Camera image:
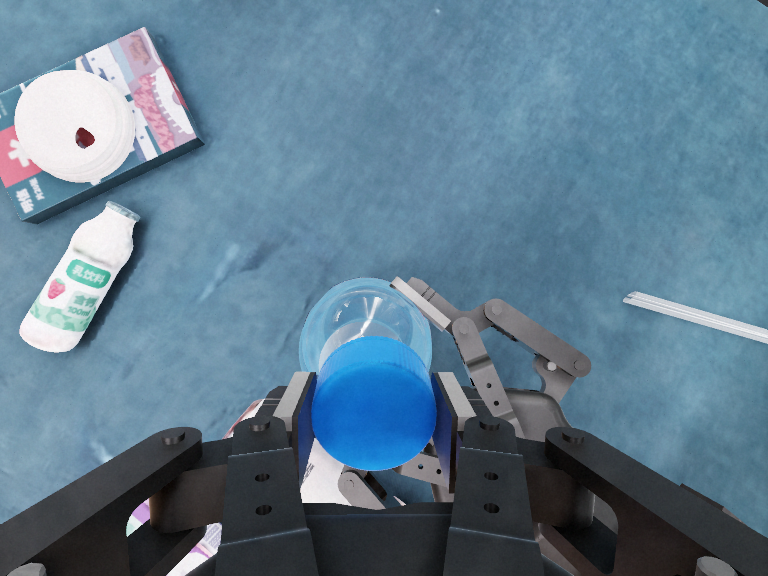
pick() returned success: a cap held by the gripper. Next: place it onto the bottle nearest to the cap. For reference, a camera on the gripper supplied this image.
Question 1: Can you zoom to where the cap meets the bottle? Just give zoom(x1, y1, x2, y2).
zoom(270, 270, 470, 470)
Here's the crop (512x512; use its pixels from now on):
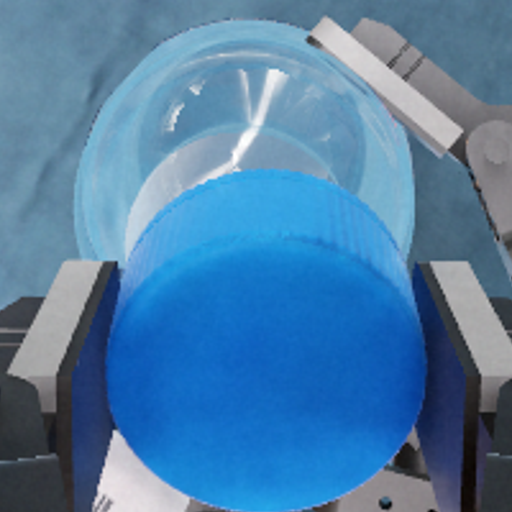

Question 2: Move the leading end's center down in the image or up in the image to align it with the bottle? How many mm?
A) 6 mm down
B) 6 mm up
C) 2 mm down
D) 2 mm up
B

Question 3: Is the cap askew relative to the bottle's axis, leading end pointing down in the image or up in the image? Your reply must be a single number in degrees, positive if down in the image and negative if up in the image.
-17

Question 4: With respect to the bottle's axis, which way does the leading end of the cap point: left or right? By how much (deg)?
0°

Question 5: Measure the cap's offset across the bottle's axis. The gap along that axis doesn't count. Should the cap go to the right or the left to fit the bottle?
It should go to the left.

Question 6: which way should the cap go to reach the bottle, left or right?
left

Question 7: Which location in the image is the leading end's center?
(266, 301)

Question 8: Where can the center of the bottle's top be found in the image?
(239, 247)

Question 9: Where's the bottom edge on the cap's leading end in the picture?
(266, 425)

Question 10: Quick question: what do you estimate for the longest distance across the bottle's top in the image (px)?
232 px

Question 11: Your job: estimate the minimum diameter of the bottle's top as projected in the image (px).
227 px

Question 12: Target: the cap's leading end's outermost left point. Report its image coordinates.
(120, 302)

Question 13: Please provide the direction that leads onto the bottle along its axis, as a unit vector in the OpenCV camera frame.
[-0.03, 0.00, 1.00]

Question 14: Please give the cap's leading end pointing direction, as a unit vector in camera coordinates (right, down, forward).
[-0.02, -0.29, 0.96]

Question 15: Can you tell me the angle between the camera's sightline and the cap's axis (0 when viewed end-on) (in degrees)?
30°

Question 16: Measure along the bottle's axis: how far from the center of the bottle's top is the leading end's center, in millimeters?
Can't tell exactly from nearly end-on: about 0 to 17 mm. A look from the side would help.

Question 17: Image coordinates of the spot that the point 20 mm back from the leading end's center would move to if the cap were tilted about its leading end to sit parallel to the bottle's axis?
(267, 337)

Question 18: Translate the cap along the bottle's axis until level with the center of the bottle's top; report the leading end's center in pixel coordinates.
(265, 291)
